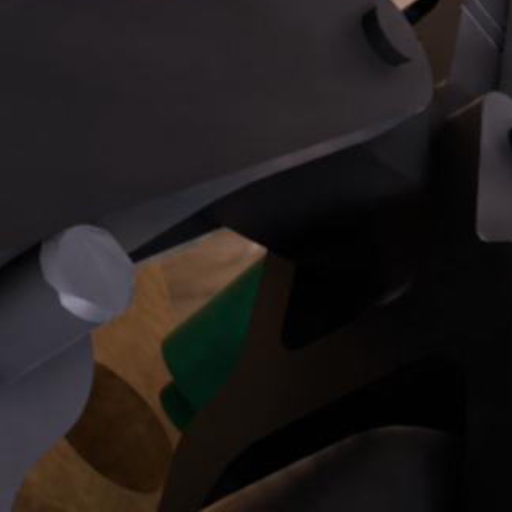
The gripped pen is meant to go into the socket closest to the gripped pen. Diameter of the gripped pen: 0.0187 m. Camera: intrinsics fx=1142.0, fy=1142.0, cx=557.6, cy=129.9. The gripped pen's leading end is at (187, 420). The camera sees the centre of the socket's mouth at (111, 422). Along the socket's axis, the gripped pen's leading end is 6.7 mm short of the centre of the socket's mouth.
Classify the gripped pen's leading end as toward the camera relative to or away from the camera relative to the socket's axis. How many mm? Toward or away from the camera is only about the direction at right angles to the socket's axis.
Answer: Away, 0.6 mm
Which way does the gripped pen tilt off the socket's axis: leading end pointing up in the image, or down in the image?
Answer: Down
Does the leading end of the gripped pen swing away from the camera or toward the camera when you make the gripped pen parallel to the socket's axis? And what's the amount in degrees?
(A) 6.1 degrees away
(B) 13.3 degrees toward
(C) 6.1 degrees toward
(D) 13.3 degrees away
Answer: A
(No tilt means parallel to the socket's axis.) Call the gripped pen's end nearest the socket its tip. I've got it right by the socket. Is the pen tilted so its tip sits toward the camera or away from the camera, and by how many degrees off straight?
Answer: Tip toward the camera, 6.1°
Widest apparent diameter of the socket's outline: 173 px
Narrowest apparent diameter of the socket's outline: 86 px
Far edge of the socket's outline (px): (142, 397)
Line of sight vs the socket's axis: 63.4 degrees
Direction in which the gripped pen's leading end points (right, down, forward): [-0.74, 0.67, -0.07]
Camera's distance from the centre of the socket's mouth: 15.1 cm
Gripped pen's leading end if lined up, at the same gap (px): (153, 386)
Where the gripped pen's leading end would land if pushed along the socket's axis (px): (145, 456)
